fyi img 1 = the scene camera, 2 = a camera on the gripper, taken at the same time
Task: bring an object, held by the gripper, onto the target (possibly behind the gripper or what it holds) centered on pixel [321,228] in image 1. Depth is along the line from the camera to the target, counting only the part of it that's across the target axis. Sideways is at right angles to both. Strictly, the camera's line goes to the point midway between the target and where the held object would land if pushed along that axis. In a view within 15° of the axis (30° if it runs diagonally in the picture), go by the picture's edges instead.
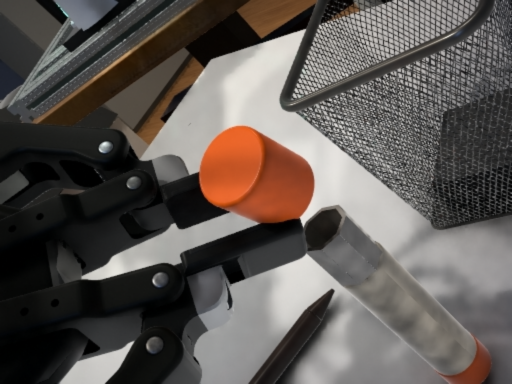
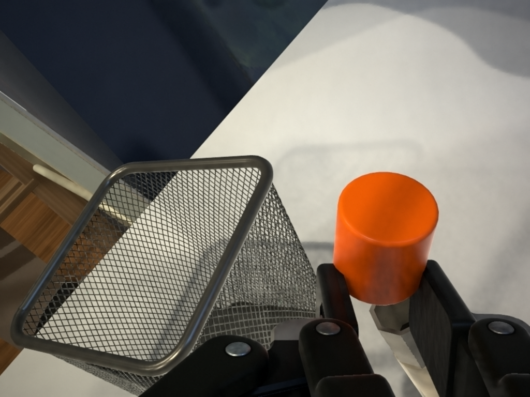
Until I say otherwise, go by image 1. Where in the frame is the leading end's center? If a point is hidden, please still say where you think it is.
[283, 190]
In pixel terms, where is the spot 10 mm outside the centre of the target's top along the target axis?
[302, 210]
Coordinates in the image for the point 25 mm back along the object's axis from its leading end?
[232, 166]
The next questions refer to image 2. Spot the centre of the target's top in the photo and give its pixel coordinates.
[400, 306]
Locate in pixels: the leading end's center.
[377, 269]
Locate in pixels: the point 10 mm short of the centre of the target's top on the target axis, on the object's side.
[389, 288]
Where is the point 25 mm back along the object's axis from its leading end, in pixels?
[387, 209]
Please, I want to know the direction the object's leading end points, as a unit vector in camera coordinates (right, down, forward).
[0.03, 0.67, 0.74]
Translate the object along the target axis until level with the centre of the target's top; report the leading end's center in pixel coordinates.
[400, 306]
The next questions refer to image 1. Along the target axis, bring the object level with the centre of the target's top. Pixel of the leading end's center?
[321, 228]
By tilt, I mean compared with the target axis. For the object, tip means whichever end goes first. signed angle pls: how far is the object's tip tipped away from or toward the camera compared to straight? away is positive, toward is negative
+23°
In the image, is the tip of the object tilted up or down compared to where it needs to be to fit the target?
up
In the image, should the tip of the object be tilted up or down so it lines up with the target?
down
